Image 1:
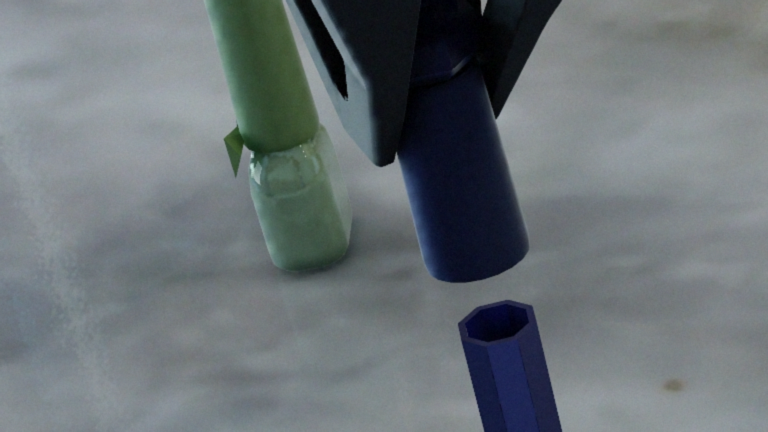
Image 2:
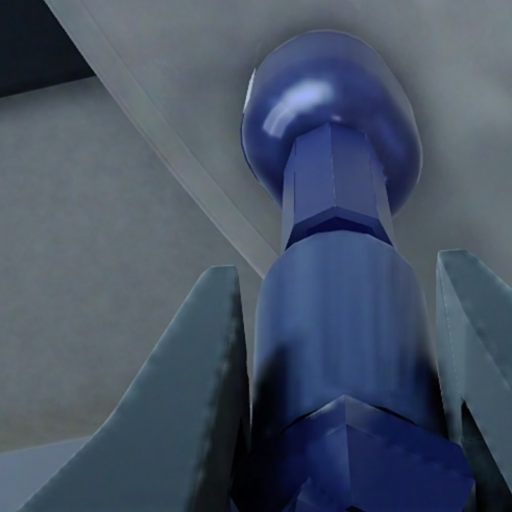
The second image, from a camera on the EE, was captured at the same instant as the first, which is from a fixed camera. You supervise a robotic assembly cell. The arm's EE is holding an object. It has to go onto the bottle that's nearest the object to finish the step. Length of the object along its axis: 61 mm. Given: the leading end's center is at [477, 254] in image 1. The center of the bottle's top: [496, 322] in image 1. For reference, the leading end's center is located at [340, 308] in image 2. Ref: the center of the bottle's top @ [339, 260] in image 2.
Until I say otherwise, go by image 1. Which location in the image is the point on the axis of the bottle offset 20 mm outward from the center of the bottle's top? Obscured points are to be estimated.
[474, 235]
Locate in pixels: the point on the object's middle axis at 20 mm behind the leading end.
[453, 163]
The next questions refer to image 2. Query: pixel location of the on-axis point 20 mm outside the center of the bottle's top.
[341, 330]
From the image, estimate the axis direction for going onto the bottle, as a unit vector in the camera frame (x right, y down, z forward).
[0.06, -0.29, 0.96]
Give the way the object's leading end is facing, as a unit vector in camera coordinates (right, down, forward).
[0.05, -0.24, 0.97]
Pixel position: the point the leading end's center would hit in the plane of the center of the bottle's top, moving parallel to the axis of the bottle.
[338, 257]
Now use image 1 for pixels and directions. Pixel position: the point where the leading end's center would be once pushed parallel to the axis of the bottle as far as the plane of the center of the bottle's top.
[495, 321]
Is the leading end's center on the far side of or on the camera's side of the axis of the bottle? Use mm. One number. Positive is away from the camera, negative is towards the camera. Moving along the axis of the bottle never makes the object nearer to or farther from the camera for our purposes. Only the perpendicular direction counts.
0.5
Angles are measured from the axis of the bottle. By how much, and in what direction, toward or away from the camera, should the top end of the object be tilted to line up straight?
3° toward the camera
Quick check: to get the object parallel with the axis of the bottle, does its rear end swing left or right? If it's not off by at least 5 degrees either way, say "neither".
neither
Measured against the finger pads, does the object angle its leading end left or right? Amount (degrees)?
2 degrees right
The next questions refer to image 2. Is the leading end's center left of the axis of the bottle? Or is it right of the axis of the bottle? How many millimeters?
0.0 mm
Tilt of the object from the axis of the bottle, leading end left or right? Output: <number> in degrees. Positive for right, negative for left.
-1
